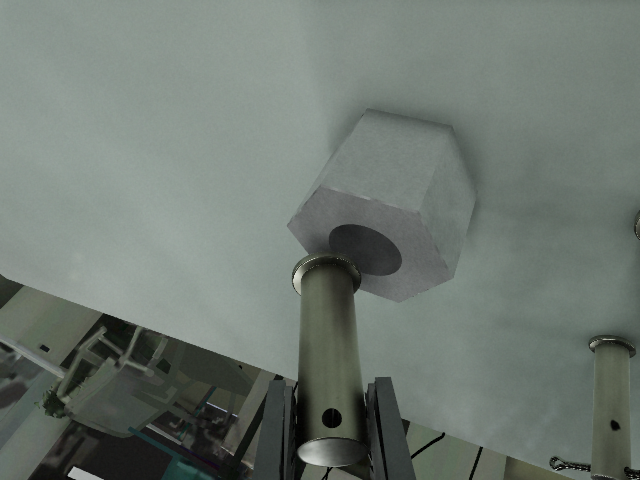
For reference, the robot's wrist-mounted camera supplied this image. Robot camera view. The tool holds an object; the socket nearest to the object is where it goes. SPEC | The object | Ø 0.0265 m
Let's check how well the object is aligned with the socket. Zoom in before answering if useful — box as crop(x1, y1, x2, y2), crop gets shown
crop(60, 110, 430, 480)
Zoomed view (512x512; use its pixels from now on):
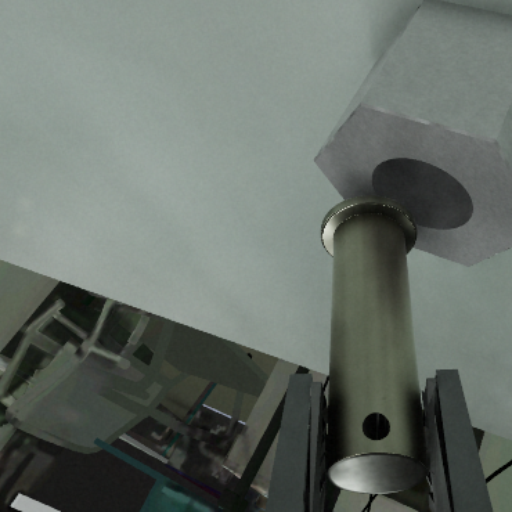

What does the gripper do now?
Tilt the object's back end 21° left and 18° farther from the camera, pivoting on its leading end. Shift the object 8.7 mm right and 15.4 mm closer to the camera. Then guide it straight in.
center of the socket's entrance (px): [420, 195]
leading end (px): [368, 229]
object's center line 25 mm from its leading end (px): [371, 303]
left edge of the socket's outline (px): [372, 172]
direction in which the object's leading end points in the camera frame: [-0.01, -0.66, 0.76]
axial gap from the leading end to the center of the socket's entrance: 7.2 mm
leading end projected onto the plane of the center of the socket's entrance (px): [378, 209]
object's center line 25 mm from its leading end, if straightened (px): [329, 306]
